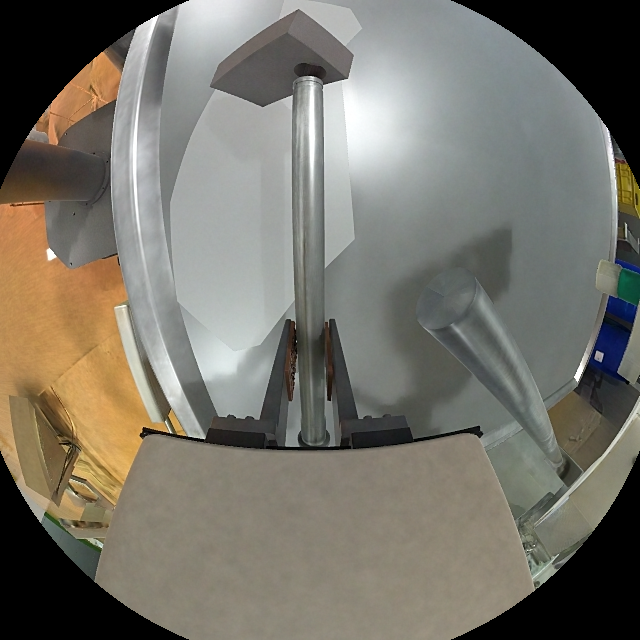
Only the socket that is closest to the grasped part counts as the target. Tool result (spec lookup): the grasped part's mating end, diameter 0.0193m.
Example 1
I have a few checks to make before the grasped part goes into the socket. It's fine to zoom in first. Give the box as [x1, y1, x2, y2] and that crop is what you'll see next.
[240, 50, 360, 170]
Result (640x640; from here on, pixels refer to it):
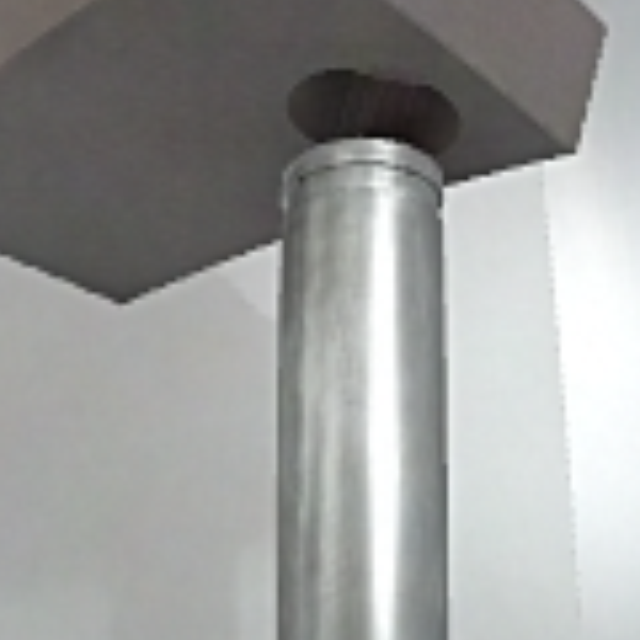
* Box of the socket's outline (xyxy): [286, 67, 461, 162]
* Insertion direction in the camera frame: [0.19, -0.92, -0.34]
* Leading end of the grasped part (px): (362, 175)

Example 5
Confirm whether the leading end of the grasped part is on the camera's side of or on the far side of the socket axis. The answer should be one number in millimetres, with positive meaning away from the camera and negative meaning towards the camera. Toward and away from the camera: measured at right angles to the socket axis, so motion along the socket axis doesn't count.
1.5
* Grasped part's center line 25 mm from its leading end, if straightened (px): (320, 327)
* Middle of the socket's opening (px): (373, 116)

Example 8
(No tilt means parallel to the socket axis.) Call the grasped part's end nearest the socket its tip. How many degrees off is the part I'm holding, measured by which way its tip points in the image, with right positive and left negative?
-11°
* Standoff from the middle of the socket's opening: 9.5 mm
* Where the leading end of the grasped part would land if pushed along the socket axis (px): (378, 124)
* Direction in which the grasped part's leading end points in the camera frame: [-0.01, -0.93, -0.36]
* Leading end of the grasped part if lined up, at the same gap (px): (357, 168)
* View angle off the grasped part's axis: 54 degrees
